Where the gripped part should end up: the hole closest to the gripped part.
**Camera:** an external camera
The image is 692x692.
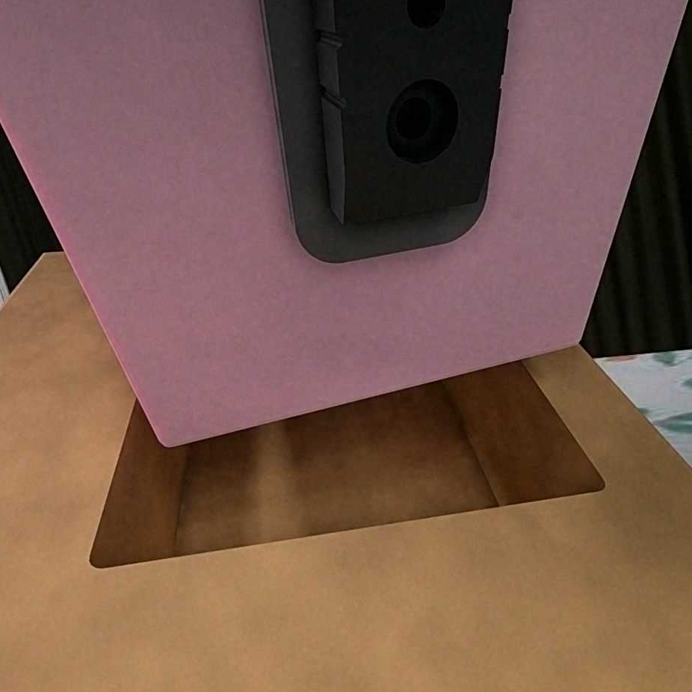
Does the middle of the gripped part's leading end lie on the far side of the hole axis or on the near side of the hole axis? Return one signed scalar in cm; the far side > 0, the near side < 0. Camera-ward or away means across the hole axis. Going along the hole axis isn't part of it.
1.70

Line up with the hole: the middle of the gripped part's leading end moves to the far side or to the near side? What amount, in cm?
1.70 cm to the near side

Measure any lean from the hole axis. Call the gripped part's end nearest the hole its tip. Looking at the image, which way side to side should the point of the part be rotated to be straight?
Left

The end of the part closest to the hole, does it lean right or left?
It leans right.

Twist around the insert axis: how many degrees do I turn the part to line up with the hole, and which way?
6°, clockwise

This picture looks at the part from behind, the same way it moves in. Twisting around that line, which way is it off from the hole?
Counterclockwise.

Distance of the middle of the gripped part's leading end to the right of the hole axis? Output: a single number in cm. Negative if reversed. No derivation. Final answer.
0.06
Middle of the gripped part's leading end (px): (336, 288)
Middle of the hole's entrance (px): (334, 360)
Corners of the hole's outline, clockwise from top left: (170, 281), (451, 262), (620, 498), (85, 568)
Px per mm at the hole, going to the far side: 3.2
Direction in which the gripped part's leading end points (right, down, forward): [0.08, 0.78, 0.62]
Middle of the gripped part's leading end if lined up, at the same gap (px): (334, 334)
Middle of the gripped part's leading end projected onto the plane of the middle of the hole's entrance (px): (336, 312)
